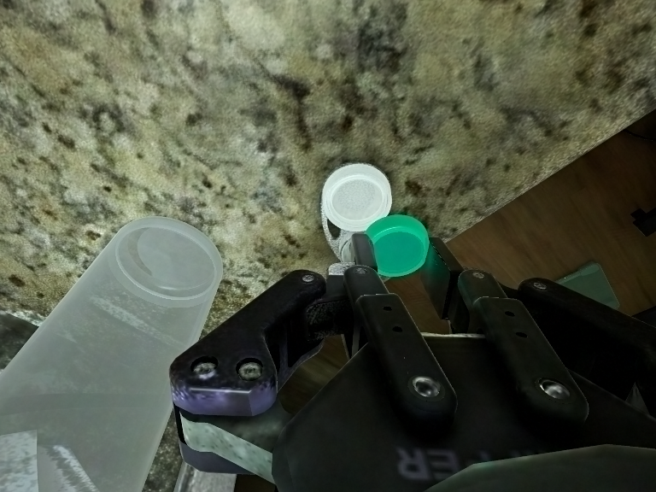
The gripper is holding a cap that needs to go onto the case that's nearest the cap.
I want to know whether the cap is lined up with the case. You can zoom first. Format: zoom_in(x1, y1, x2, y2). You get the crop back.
zoom_in(290, 120, 470, 300)
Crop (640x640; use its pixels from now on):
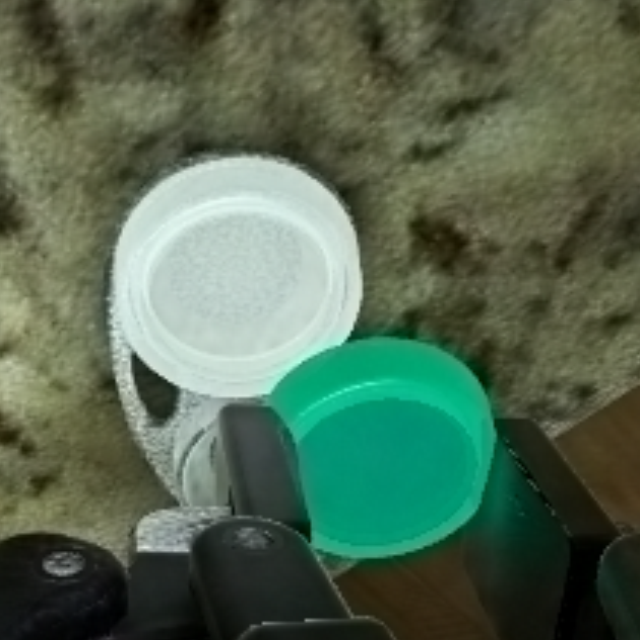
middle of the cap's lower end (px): (370, 434)
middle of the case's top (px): (272, 479)
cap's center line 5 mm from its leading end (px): (376, 457)
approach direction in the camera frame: [0.01, -0.62, 0.78]
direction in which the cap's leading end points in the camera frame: [0.00, -0.62, 0.79]
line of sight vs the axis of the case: 40.1°
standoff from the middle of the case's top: 0.005 m
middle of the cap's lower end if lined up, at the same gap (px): (274, 500)
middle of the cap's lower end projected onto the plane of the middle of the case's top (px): (366, 414)
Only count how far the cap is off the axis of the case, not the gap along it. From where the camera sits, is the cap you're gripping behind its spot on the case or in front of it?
In front
